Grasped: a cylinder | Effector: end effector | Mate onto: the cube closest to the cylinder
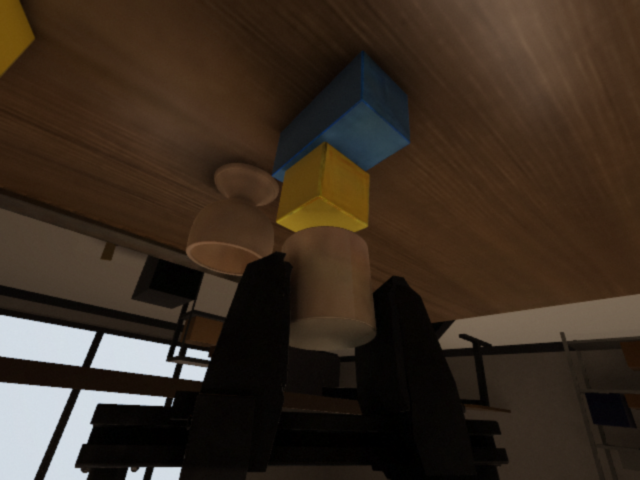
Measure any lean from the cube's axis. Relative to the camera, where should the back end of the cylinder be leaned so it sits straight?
Away from the camera
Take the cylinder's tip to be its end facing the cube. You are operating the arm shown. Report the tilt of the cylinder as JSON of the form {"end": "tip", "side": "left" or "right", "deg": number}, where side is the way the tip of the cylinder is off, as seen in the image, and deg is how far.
{"end": "tip", "side": "left", "deg": 5}
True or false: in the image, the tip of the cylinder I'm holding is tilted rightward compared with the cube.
False
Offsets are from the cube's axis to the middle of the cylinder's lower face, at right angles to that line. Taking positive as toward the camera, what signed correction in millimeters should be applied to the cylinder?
-17 mm
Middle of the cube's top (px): (321, 224)
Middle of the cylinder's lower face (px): (324, 251)
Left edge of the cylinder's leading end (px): (281, 250)
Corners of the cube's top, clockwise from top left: (274, 222), (318, 195), (370, 227), (323, 246)
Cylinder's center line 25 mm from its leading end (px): (325, 320)
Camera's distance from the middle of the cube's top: 13.3 cm
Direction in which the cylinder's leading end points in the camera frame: [0.00, -0.82, 0.58]
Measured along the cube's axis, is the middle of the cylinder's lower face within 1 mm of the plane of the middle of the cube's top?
No
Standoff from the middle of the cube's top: 21 mm
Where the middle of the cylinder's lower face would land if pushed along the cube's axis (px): (329, 202)
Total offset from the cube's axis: 17 mm
